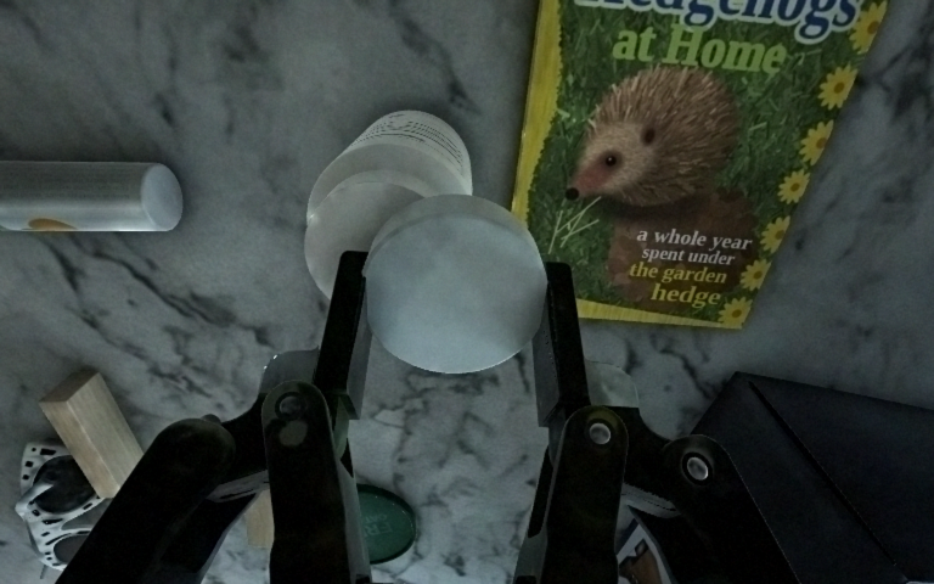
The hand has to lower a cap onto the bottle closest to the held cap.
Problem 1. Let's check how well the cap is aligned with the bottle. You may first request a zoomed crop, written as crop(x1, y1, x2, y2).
crop(240, 80, 670, 510)
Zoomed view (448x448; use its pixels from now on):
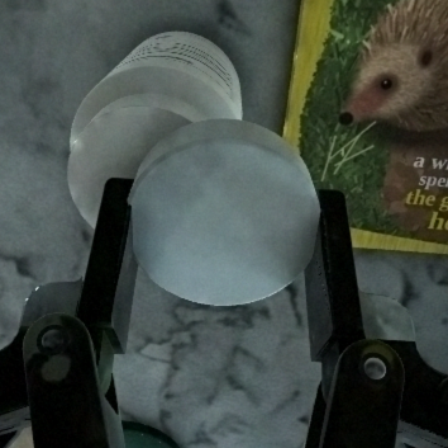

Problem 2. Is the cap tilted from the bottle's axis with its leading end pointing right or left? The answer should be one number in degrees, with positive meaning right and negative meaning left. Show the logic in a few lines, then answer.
Leading end at (223, 205)
10 mm back along its center line: (223, 225)
If it were straight, that would be at (223, 224)
The difference has a component of 0.5 px right
At about 4.1 px/mm, that's 0.5 / 4.1 = 0.1 mm
Its back end leans asin(0.1 / 10) = 1° that way, so its leading end points left
Final answer: -1

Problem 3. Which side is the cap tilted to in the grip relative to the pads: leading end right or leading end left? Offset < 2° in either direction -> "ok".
ok

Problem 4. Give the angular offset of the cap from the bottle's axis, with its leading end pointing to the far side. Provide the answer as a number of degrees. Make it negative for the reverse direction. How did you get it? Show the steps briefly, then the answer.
If it were straight, the cap would be seen about 27° from end-on
It's seen about 30° from end-on
Its back end leans 30 - 27 = 3° to the far side, so its leading end points to the near side
Final answer: -3
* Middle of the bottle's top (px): (147, 184)
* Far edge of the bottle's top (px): (138, 251)
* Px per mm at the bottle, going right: 3.9
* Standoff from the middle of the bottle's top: 1.4 mm
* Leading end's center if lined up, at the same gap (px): (147, 187)
